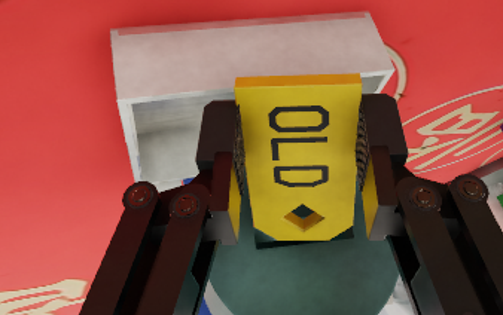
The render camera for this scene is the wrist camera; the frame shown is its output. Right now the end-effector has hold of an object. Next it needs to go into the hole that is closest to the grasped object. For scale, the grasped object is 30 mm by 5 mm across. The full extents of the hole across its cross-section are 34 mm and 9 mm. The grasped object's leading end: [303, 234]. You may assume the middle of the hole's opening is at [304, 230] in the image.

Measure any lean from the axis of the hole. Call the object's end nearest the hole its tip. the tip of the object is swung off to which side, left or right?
right
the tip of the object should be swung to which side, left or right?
left
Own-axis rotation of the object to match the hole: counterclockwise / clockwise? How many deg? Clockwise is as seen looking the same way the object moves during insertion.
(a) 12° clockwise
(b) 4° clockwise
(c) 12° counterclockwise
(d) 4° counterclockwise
c
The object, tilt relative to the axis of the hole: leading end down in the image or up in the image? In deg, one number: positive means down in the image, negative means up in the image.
21
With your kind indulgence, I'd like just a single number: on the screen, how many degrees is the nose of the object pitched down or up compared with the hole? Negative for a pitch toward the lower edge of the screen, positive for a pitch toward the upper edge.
-21°
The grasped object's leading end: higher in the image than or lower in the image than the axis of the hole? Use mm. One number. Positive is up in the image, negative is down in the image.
-4
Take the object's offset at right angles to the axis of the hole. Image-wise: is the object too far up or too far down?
Too far down
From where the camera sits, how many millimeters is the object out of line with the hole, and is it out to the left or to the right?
2 mm, to the left
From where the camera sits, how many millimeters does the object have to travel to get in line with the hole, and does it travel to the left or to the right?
2 mm, to the right
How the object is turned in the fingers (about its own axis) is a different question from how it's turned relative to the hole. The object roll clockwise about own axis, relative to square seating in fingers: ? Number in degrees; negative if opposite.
1
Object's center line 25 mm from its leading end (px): [301, 179]
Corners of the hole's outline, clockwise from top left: [252, 222], [348, 212], [354, 238], [255, 249]
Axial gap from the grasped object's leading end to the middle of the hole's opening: 9 mm
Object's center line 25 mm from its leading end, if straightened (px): [321, 208]
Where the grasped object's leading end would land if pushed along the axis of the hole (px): [298, 241]
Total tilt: 24°
